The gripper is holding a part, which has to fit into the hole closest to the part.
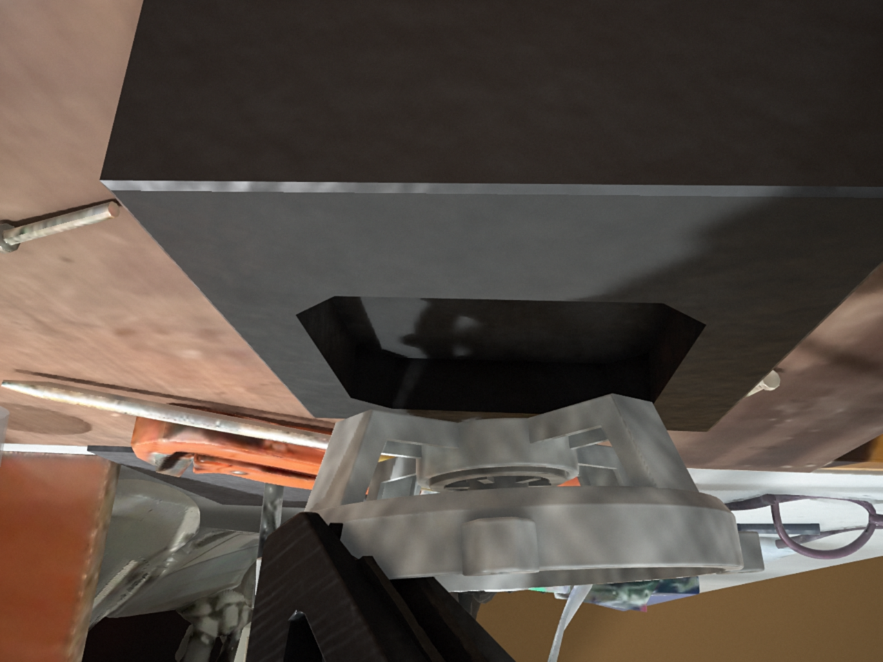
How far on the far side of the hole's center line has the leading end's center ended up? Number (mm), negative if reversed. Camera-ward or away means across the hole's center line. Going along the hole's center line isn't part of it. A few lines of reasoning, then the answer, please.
Leading end at [494, 436], hole at [497, 367]
Gap along the axis ≈ 10.8 mm
Pushed straight in, it lands at [496, 387]
Its miss has a component of 19.3 px further from the camera
Scale that way ≈ 1.46 px/mm
Offset = 19.3 / 1.46 = 13.2 mm
Answer: +13.2
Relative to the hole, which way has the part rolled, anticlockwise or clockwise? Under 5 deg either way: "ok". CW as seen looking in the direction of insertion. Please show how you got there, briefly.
Across its leading end, its midline runs from [355, 445] to [637, 427]
Matched to the hole, that would run from [354, 445] to [637, 428]
So it's rolled about 1° anticlockwise
Answer: ok
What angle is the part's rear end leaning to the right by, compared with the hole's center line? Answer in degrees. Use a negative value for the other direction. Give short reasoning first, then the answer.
Leading end at [494, 436]
20 mm back along its center line: [501, 535]
If it were straight, that would be at [491, 535]
The difference has a component of 10.0 px to the right
At about 5.05 px/mm, that's 10.0 / 5.05 = 2.0 mm
Its rear end leans asin(2.0 / 20) = 6° that way, so its leading end points to the left
Answer: +6
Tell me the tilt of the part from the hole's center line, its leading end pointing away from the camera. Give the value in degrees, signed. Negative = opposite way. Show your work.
If it were straight, the part would be seen about 77° from end-on
It's seen about 78° from end-on
Its rear end leans 78 - 77 = 1° further from the camera, so its leading end points nearer to the camera
Answer: -1
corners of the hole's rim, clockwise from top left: [282, 294], [720, 304], [644, 417], [357, 407]
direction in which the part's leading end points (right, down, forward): [-0.04, -0.94, 0.34]
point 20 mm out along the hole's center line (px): [494, 468]
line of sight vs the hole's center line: 72 deg
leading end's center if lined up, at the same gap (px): [495, 421]
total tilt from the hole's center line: 6 deg
